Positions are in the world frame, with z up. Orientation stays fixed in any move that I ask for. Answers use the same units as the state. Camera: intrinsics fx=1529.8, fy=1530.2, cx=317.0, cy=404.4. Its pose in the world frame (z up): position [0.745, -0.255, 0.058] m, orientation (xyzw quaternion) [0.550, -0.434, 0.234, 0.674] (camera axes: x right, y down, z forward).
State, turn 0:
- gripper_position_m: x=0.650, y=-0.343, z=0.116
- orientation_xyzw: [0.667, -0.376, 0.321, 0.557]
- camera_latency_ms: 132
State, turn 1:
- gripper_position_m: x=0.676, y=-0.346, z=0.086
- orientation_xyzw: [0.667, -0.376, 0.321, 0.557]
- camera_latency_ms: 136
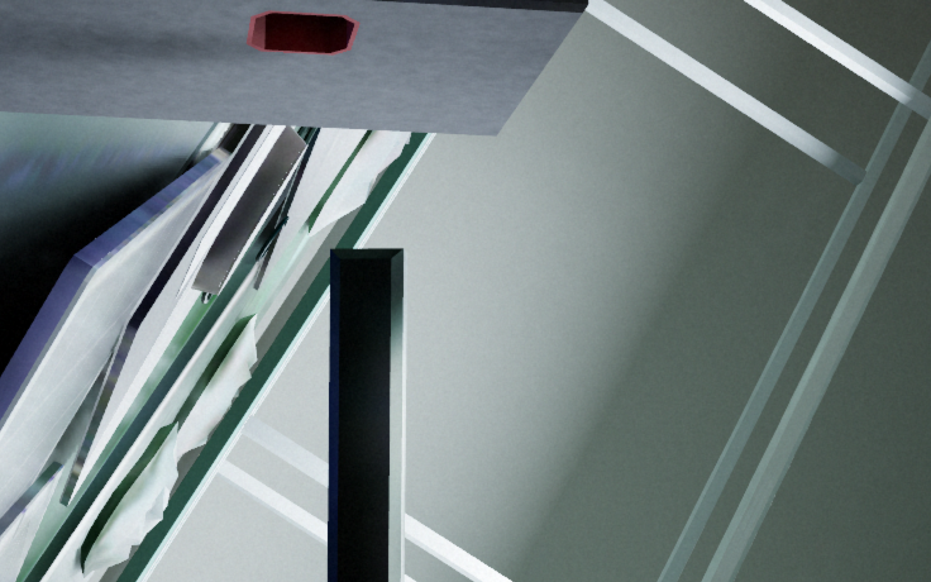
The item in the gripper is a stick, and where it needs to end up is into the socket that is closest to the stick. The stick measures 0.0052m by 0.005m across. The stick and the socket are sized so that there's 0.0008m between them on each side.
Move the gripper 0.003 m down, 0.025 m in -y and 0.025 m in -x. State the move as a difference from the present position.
x=-0.025, y=-0.025, z=-0.003
